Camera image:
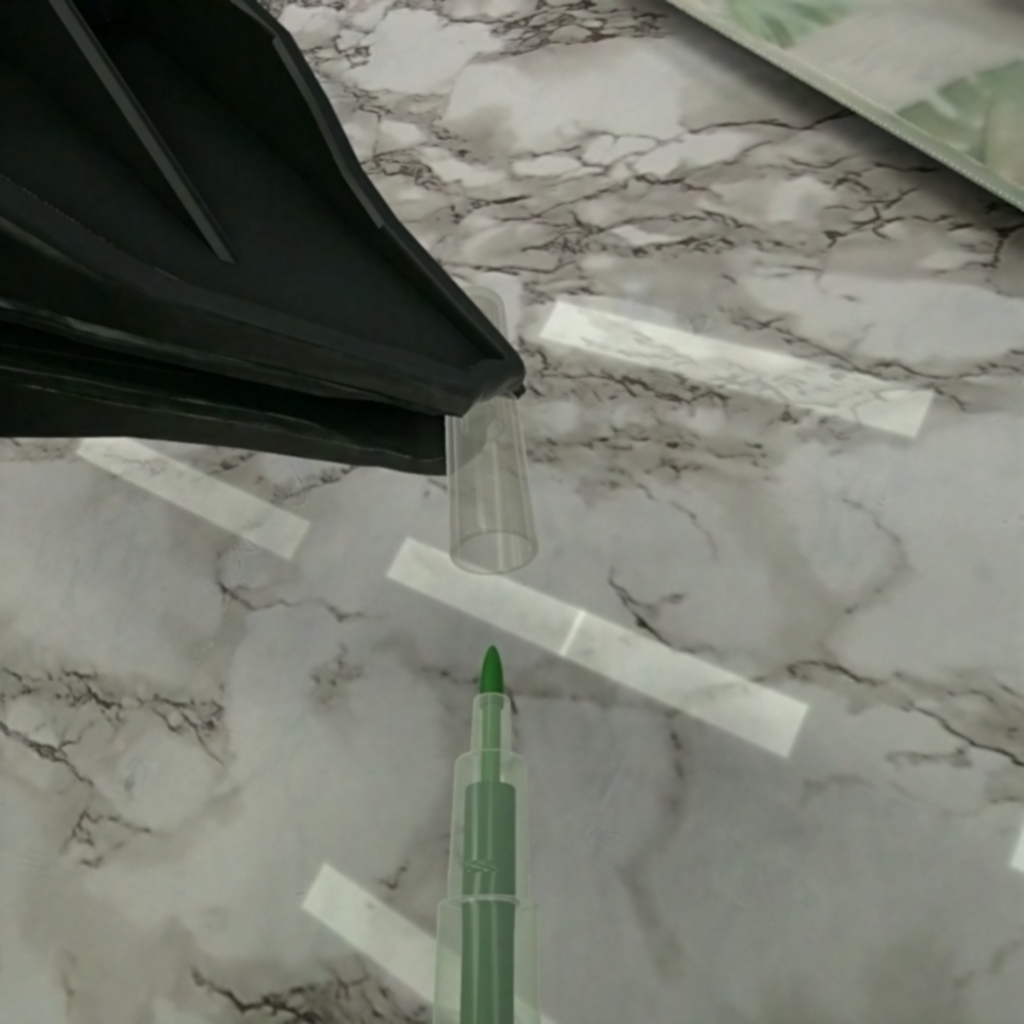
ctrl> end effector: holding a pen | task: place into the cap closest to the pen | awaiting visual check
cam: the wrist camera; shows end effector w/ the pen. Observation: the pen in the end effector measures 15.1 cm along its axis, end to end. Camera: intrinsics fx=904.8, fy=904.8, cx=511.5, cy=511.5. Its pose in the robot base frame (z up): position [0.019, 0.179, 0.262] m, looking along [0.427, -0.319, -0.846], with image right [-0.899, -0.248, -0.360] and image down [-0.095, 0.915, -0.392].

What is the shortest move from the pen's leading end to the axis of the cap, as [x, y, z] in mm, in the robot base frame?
[-1.7, -1.0, 1.9]
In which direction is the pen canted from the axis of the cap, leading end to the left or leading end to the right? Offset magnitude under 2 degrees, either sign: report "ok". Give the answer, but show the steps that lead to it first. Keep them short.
Leading end at (492, 645)
30 mm back along its center line: (488, 938)
If it were straight, that would be at (516, 935)
The difference has a component of 28.7 px to the left
At about 10.64 px/mm, that's 28.7 / 10.64 = 2.7 mm
Its back end leans asin(2.7 / 30) = 5° that way, so its leading end points to the right
=> right
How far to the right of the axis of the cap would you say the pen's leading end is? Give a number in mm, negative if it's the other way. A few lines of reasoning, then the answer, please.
Leading end at (492, 645), cap at (494, 553)
Gap along the axis ≈ 10.5 mm
Pushed straight in, it lands at (485, 564)
Its miss has a component of 9.7 px to the left
Scale that way ≈ 8.51 px/mm
Offset = 9.7 / 8.51 = 1.1 mm
=> -1.1
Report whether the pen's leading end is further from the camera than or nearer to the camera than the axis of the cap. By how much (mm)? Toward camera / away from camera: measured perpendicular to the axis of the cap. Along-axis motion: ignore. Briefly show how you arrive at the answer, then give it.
Leading end at (492, 645), cap at (494, 553)
Gap along the axis ≈ 10.5 mm
Pushed straight in, it lands at (485, 564)
Its miss has a component of 10.8 px further from the camera
Scale that way ≈ 4.37 px/mm
Offset = 10.8 / 4.37 = 2.5 mm
=> further, 2.5 mm
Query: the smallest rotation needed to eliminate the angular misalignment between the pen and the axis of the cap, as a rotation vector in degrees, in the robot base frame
[-1, -1, 5]
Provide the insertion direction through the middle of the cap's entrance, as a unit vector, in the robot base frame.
[0.39, -0.91, -0.11]
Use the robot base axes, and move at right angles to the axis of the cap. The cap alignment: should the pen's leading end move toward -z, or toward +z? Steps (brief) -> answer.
Move to the right ≈ 1.1 mm, along [-0.88, -0.33, -0.35]
Move further from the camera ≈ -2.5 mm, along [0.28, 0.24, -0.93]
z: 1.1 × -0.35 + -2.5 × -0.93 = 1.9 mm
=> +z
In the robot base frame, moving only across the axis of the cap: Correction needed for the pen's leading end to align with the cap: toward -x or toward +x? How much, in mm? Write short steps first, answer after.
Move to the right ≈ 1.1 mm, along [-0.88, -0.33, -0.35]
Move further from the camera ≈ -2.5 mm, along [0.28, 0.24, -0.93]
x: 1.1 × -0.88 + -2.5 × 0.28 = -1.7 mm
=> -x, 1.7 mm
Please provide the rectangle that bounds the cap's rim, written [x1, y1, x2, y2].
[458, 533, 530, 571]
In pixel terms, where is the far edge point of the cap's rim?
(496, 571)
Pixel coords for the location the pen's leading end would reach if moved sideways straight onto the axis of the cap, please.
(501, 634)
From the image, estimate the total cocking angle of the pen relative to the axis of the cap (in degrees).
5 degrees
